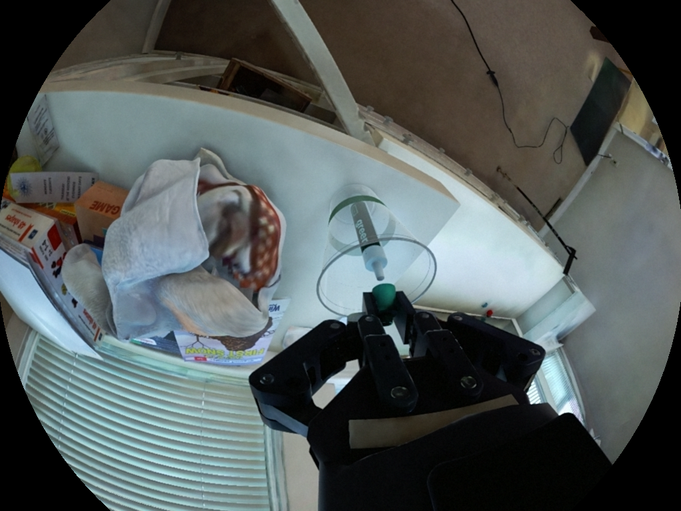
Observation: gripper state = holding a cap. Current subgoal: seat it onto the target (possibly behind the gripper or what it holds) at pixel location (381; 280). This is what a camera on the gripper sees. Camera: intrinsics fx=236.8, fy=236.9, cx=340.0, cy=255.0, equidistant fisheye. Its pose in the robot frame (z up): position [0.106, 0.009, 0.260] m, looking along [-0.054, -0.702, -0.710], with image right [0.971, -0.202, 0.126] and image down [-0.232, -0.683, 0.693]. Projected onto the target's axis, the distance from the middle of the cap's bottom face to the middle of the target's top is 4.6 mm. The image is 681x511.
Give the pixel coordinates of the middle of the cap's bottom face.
[383, 288]
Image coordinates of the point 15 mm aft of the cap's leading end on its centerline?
[384, 307]
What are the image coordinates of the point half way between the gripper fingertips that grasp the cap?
[382, 303]
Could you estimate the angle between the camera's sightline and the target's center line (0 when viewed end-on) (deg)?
53
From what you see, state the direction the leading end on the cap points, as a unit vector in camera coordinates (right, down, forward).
[0.03, -0.81, 0.58]
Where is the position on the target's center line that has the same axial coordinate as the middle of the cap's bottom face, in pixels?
[382, 284]
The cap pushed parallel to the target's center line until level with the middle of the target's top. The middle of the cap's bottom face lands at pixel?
[381, 283]
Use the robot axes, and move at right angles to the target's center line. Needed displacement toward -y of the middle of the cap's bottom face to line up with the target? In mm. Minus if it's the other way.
-4.4
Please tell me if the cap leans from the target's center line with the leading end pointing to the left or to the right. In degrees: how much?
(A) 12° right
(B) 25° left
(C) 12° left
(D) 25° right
A
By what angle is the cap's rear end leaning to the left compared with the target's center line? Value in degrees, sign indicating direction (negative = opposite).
+12
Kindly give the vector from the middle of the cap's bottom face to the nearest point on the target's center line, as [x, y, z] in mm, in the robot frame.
[-0.2, 4.4, 0.0]
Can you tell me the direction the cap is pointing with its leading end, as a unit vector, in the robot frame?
[0.19, 0.14, -0.97]
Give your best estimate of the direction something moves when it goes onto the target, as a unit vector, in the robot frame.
[0.00, 0.00, -1.00]
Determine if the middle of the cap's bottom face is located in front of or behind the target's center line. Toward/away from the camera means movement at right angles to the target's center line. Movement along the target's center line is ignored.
behind
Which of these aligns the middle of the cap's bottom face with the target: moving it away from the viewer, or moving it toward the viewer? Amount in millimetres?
4.4 mm toward
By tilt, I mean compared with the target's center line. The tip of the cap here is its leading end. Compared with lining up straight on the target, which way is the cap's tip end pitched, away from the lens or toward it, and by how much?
Toward the lens, 7°
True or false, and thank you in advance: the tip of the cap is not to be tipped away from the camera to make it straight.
False
